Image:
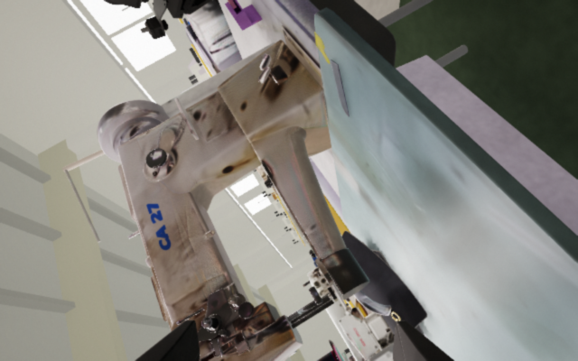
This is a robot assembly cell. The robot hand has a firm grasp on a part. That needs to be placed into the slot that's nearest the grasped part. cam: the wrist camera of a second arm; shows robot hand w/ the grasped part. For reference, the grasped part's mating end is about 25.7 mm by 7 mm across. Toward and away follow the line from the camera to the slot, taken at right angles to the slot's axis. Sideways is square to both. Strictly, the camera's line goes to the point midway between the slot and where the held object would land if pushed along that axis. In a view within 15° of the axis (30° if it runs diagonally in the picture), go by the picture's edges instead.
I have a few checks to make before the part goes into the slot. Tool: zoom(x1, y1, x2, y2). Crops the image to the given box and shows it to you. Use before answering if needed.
zoom(180, 0, 280, 100)
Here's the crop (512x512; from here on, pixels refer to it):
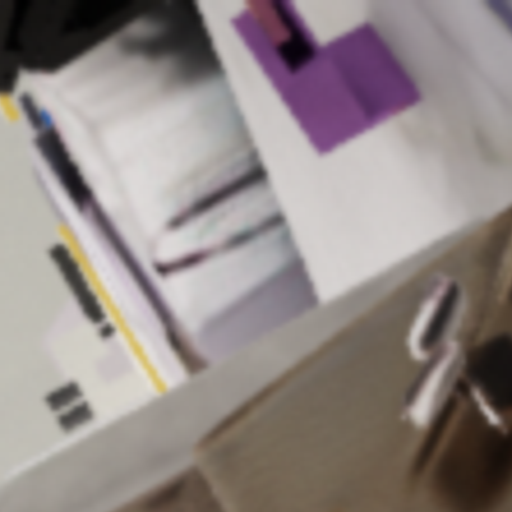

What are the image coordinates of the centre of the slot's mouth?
(284, 34)

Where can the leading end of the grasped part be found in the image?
(275, 29)

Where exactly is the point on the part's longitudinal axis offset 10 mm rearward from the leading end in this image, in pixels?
(263, 10)

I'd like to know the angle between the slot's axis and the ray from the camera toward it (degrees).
45°

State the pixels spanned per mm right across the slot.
2.7

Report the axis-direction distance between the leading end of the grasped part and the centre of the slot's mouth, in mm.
3.8 mm

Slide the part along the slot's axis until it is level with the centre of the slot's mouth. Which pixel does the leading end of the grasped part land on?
(280, 36)

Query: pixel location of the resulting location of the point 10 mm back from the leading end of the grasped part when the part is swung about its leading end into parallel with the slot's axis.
(263, 10)

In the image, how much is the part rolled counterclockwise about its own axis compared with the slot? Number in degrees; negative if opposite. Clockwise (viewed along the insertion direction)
-2
